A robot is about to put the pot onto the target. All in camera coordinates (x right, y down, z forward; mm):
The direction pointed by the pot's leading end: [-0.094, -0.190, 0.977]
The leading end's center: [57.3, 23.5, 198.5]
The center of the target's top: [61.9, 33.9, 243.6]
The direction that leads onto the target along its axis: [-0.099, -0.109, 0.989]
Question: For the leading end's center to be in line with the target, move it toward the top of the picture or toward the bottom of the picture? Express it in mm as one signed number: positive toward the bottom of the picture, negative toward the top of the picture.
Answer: 15.3
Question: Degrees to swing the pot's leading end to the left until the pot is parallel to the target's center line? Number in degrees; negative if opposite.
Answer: 0
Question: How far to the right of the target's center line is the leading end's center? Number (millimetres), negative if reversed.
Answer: -8.9
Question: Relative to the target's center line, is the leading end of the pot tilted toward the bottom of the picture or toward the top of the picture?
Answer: up
